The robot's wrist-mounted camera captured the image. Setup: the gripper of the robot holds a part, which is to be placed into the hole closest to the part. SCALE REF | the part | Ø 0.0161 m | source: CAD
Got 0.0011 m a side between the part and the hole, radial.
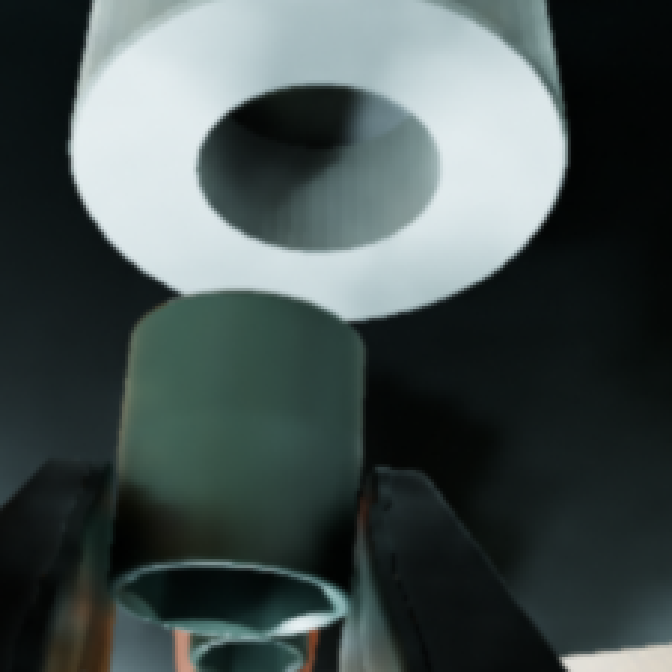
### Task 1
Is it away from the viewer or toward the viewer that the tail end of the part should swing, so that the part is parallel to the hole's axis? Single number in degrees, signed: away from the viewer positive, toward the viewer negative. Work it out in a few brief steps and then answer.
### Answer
If it were straight, the part would be seen about 53° from end-on
It's seen about 62° from end-on
Its tail end leans 62 - 53 = 9° away from the viewer, so its leading end points toward the viewer
So: -9
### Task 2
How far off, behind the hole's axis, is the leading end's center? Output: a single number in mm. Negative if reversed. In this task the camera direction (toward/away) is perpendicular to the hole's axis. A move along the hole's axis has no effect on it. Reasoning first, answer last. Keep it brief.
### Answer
Leading end at (247, 342), hole at (319, 173)
Gap along the axis ≈ 14.4 mm
Pushed straight in, it lands at (255, 190)
Its miss has a component of 18.9 px away from the viewer
Scale that way ≈ 9.02 px/mm
Offset = 18.9 / 9.02 = 2.1 mm
So: 2.1
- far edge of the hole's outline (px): (315, 252)
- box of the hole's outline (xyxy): [196, 84, 441, 252]
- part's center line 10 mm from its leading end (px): (238, 474)
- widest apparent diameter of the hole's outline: 245 px
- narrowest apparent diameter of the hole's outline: 167 px
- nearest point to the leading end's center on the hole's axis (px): (317, 326)
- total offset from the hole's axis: 5.2 mm
